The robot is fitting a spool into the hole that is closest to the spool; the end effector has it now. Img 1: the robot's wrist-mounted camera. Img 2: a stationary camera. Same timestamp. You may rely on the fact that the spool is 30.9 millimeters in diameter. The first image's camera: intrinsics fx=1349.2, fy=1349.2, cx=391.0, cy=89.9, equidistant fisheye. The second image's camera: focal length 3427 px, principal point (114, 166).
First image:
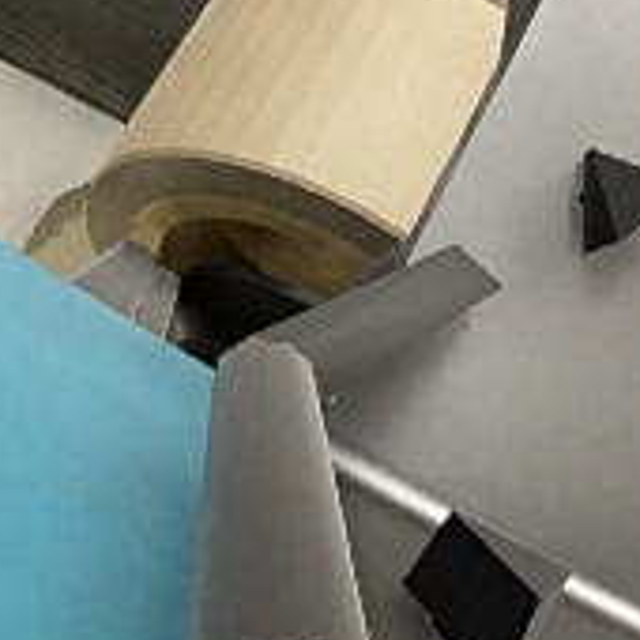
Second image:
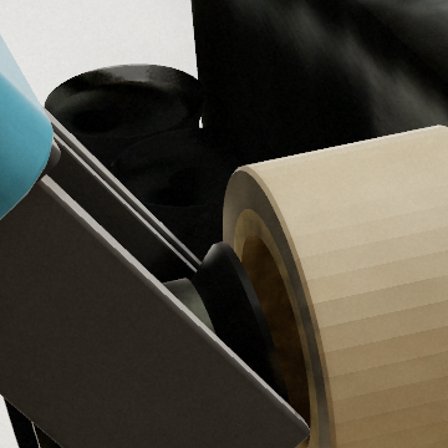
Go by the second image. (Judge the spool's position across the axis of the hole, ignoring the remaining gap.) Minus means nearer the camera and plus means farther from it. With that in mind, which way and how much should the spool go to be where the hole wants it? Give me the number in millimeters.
+3.6 mm
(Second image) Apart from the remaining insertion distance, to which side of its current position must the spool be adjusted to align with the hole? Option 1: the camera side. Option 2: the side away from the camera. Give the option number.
2
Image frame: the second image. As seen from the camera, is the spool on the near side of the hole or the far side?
near
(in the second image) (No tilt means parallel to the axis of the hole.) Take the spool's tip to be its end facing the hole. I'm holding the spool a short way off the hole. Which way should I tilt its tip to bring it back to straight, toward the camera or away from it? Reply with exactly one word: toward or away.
away
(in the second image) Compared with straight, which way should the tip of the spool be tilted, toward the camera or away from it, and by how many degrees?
Away from the camera, 3°
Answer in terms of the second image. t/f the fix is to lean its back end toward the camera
true
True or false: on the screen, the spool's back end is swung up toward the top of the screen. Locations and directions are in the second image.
False
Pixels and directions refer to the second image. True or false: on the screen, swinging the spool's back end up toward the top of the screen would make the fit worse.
False
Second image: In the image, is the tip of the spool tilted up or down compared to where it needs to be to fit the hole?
up
